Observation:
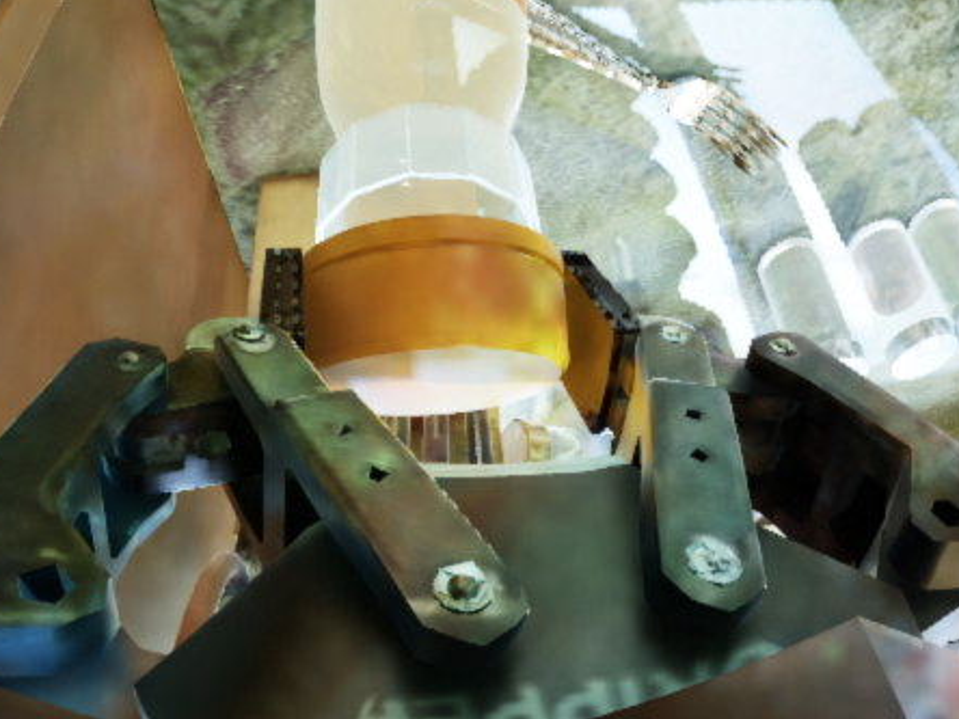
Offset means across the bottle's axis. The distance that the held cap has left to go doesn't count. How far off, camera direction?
2.5 mm too close to the camera.
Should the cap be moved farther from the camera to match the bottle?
Yes
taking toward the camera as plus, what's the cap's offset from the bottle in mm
+2.5 mm
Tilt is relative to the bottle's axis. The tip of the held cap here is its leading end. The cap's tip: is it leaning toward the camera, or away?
toward
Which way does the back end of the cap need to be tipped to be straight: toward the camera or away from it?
The back end needs to be tipped toward the camera.
